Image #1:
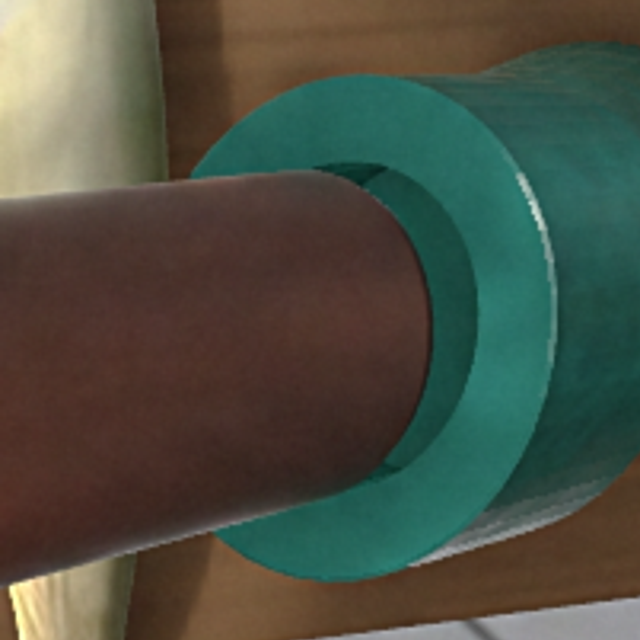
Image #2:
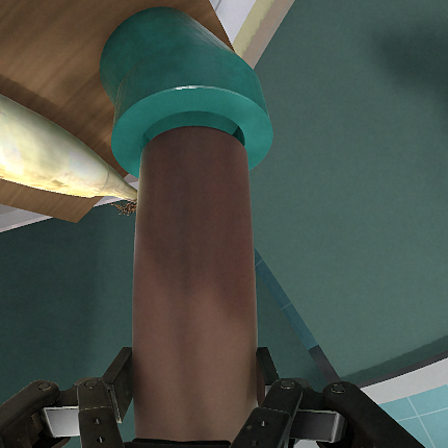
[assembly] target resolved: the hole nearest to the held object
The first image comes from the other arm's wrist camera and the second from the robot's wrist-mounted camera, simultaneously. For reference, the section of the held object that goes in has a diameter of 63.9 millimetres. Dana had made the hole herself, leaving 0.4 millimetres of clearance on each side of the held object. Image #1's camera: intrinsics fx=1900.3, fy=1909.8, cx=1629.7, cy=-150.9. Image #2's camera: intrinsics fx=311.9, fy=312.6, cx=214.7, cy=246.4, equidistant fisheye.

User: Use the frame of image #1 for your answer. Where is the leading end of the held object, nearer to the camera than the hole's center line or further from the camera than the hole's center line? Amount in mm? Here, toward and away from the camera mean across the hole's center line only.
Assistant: Nearer, 0.4 mm
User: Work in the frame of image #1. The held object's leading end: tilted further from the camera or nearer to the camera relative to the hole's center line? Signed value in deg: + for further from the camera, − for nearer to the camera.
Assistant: -6
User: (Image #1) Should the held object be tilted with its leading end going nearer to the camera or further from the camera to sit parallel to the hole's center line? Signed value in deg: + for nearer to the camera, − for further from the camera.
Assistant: -6
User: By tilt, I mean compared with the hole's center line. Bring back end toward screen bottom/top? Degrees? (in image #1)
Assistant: Toward screen top, 2°
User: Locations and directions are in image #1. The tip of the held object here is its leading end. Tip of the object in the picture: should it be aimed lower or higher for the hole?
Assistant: lower
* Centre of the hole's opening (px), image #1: (340, 324)
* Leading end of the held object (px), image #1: (316, 331)
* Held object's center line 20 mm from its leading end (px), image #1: (215, 350)
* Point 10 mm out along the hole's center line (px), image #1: (296, 331)
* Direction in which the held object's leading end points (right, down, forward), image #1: [0.29, 0.07, 0.95]
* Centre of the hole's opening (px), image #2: (192, 147)
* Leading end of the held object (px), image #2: (194, 155)
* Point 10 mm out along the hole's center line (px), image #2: (193, 160)
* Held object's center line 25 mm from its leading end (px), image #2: (194, 192)
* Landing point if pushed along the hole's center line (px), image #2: (193, 147)
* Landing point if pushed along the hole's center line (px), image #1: (342, 327)
